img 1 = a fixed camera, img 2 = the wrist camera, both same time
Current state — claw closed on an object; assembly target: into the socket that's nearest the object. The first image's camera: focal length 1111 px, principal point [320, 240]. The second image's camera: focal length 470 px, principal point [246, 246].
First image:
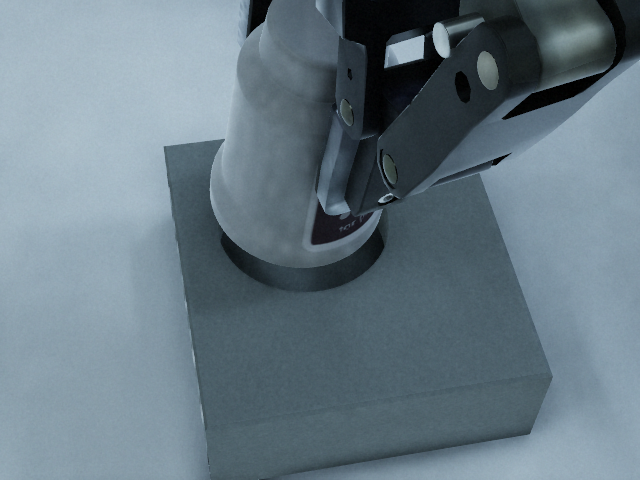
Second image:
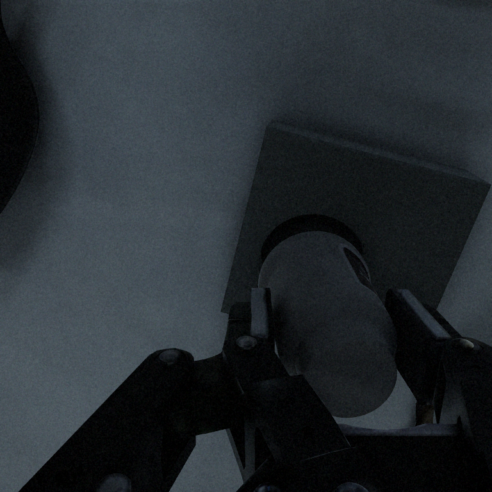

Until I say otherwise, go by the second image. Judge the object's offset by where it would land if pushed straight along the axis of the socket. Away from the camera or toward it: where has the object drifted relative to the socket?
Away from it

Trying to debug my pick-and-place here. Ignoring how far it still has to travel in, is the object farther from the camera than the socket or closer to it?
Farther

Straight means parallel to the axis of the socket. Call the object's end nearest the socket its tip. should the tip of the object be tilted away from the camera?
no

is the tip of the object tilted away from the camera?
yes

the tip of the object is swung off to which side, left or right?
left

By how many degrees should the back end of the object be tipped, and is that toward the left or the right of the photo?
7°, toward the left.
